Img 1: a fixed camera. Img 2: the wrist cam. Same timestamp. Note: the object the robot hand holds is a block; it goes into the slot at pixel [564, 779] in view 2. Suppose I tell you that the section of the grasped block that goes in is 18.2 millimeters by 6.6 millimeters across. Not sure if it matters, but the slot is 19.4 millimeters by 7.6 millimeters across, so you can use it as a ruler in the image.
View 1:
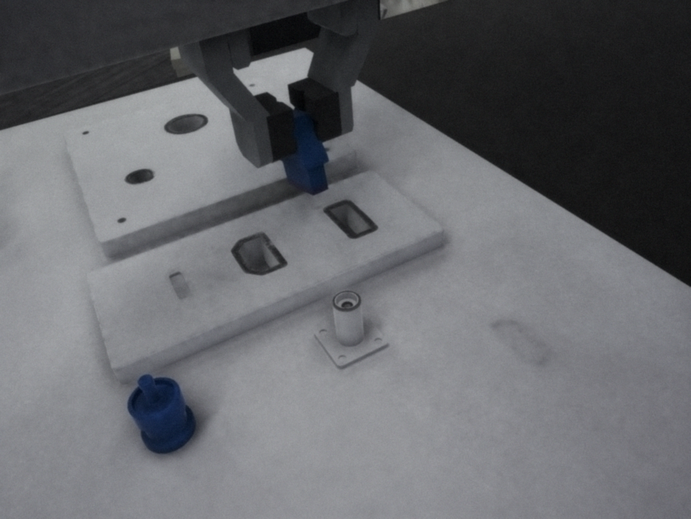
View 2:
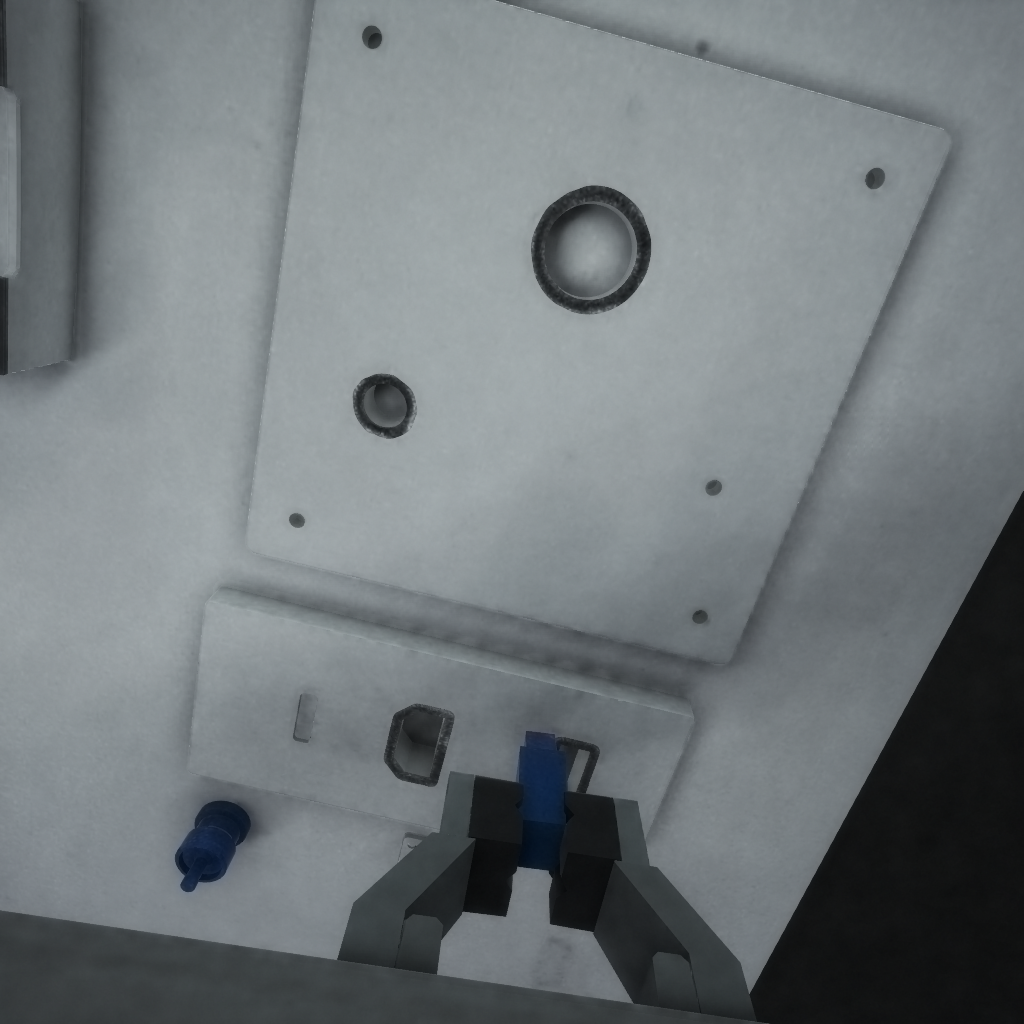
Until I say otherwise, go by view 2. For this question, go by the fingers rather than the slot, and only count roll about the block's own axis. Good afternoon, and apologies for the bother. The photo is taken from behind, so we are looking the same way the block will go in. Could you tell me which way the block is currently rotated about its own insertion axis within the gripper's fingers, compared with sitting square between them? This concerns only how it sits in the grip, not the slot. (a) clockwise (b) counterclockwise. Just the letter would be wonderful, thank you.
b
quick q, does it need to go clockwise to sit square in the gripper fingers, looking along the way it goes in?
yes
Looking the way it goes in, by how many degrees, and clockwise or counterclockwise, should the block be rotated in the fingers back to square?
It should be rotated 2° clockwise back to square.
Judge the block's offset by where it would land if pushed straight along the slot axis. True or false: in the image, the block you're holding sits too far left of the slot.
True
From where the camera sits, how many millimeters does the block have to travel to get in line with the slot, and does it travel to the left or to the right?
6.9 mm, to the right
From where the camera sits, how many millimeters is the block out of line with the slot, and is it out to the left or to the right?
6.9 mm, to the left
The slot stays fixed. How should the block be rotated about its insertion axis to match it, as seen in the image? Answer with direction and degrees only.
clockwise 7 degrees
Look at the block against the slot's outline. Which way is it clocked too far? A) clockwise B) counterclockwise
B
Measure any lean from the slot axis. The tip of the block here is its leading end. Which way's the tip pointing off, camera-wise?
Away from the camera.
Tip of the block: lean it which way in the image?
Right
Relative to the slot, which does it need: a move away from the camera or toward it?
away
